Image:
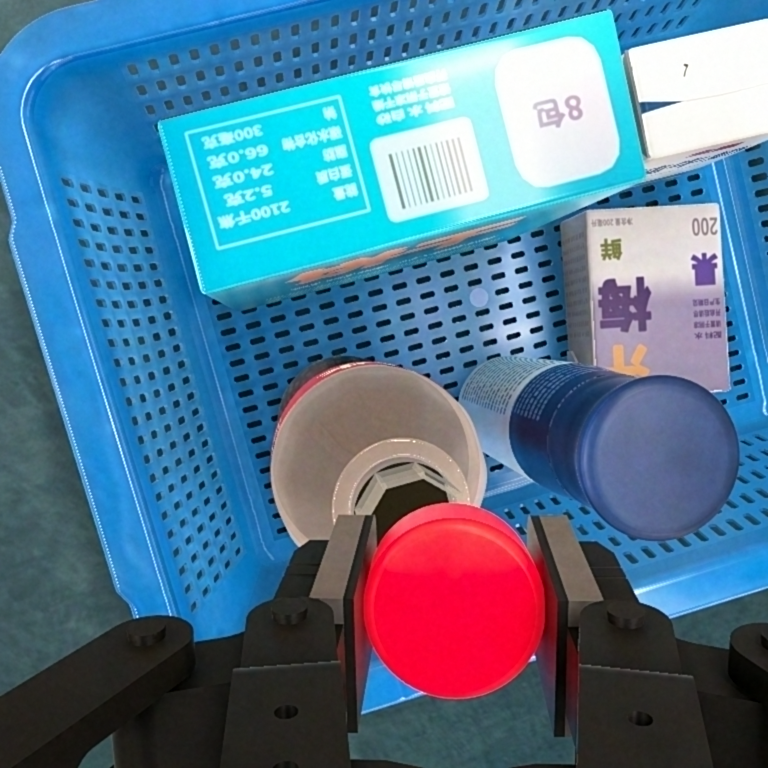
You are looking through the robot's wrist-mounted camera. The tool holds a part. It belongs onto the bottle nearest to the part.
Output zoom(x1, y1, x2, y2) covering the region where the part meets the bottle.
zoom(290, 390, 630, 730)
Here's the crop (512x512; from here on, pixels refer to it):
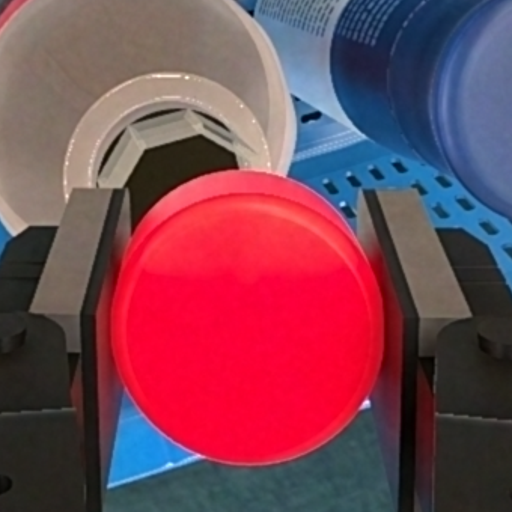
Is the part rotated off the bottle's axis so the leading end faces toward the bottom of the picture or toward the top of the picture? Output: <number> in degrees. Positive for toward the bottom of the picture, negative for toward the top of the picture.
1
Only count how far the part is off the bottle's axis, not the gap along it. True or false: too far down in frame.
True
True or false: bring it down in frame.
False
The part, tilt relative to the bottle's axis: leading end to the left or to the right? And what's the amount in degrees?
right, 9°
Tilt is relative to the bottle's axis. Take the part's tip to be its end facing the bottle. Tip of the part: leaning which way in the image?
Right
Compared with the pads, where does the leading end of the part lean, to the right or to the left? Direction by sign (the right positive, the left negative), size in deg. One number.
-1
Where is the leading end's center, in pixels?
(242, 290)
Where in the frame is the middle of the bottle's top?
(190, 208)
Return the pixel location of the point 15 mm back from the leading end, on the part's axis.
(247, 328)
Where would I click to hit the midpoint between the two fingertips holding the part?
(243, 283)
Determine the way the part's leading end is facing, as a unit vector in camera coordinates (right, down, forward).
[0.04, -0.04, 1.00]
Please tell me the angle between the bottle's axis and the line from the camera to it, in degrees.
16°
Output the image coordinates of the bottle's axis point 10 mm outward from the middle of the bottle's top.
(202, 225)
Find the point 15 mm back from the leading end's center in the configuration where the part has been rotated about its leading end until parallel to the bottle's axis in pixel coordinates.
(270, 331)
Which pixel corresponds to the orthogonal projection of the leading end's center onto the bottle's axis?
(226, 261)
